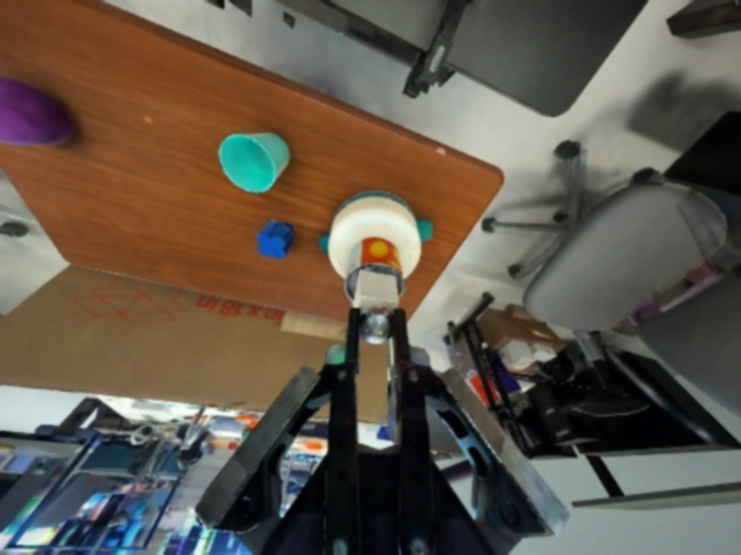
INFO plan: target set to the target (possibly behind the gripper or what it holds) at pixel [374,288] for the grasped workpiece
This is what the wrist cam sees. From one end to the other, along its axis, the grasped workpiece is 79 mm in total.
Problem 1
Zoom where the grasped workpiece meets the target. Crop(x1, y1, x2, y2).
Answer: crop(260, 180, 470, 390)
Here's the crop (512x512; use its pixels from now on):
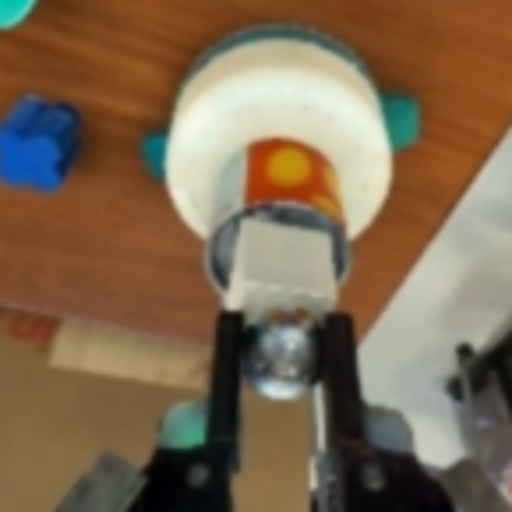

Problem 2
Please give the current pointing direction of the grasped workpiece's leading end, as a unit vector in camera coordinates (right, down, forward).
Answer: [-0.01, -0.33, 0.95]

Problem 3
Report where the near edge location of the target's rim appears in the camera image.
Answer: (276, 210)

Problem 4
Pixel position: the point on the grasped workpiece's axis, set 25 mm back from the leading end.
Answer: (279, 290)

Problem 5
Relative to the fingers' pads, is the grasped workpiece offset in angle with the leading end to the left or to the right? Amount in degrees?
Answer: 1° left

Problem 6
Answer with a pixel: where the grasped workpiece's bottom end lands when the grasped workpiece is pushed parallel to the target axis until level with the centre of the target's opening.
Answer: (277, 242)

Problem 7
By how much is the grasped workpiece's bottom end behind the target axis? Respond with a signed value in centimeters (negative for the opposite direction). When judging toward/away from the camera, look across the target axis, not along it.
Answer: -1.17

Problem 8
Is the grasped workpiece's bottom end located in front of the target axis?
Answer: yes

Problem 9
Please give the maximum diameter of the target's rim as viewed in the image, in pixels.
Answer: 132

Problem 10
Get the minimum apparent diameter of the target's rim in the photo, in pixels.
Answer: 97

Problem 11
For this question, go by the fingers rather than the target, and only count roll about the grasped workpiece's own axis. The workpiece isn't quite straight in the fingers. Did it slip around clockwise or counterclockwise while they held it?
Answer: It slipped around clockwise, 10 degrees.

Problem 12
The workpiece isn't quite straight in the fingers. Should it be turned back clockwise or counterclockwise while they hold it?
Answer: It should be turned back counterclockwise, 10 degrees.

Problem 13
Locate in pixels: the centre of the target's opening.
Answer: (277, 263)

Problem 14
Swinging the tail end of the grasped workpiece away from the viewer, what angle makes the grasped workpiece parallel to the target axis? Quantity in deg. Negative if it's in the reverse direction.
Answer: 21

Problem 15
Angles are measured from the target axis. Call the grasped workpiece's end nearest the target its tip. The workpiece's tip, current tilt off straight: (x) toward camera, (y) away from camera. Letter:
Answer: y

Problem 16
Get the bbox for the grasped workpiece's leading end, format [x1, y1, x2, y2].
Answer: [227, 216, 329, 310]
